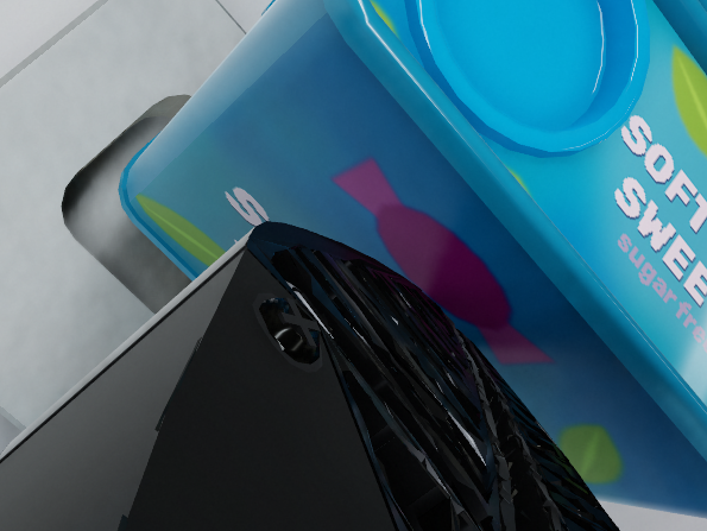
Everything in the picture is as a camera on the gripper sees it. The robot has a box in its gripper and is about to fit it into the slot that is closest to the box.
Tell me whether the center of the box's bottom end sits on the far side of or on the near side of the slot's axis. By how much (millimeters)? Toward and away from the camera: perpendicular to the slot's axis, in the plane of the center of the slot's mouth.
4.7 mm to the far side
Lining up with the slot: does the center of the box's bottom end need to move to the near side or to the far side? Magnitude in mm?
4.7 mm to the near side
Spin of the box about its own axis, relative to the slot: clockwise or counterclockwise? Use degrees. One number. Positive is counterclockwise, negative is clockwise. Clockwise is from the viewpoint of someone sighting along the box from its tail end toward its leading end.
-1
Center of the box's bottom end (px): (318, 284)
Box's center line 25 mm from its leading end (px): (372, 270)
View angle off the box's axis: 23 deg
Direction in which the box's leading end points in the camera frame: [-0.49, 0.11, 0.87]
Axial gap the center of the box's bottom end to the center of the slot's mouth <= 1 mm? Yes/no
No
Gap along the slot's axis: 17.4 mm
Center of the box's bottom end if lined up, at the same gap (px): (297, 290)
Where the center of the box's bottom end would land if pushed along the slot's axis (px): (288, 287)
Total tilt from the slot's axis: 4 deg
